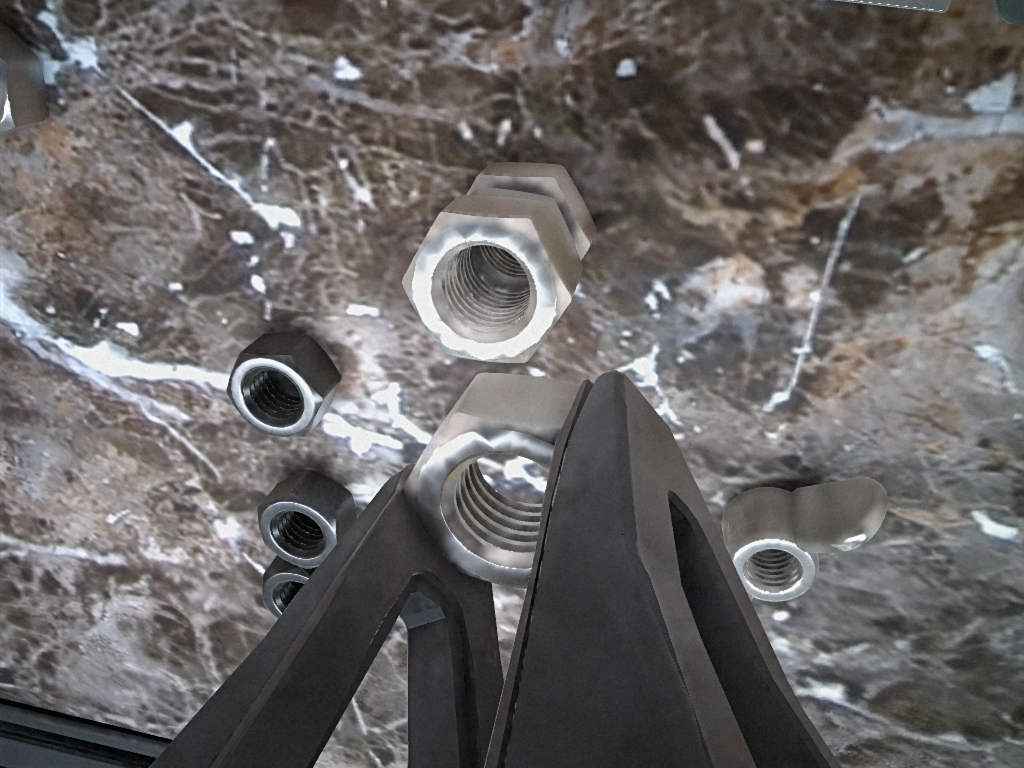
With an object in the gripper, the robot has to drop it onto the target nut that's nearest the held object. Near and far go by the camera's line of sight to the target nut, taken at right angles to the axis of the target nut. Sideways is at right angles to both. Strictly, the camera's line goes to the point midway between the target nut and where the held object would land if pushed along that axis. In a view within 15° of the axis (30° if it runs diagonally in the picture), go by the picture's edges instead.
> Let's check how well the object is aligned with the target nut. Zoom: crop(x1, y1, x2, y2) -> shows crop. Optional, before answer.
crop(280, 80, 810, 610)
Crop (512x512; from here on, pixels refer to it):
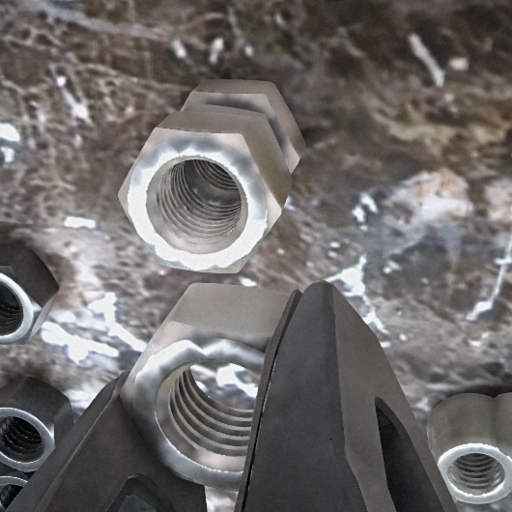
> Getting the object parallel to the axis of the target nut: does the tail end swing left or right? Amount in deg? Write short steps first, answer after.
Leading end at x=241, y=362
10 mm back along its center line: x=225, y=406
If it were straight, that would be at x=226, y=406
The difference has a component of 0.7 px left
At about 8.08 px/mm, that's 0.7 / 8.08 = 0.1 mm
Its tail end leans asin(0.1 / 10) = 1° that way, so its leading end points right
Final answer: right, 1°
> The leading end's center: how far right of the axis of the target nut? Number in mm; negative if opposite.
+16.1
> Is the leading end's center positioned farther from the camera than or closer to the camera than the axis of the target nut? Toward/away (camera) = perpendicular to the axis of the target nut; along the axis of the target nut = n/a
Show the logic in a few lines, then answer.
Leading end at x=241, y=362, target nut at x=195, y=206
Gap along the axis ≈ 24.0 mm
Pushed straight on, it lands at x=270, y=281
Its miss has a component of 34.9 px farther from the camera
Scale that way ≈ 5.55 px/mm
Offset = 34.9 / 5.55 = 6.3 mm
Final answer: farther
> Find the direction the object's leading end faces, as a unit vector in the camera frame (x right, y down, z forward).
[0.22, -0.46, 0.86]
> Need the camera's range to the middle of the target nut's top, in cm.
11.8 cm
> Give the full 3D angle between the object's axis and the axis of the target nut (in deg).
1°
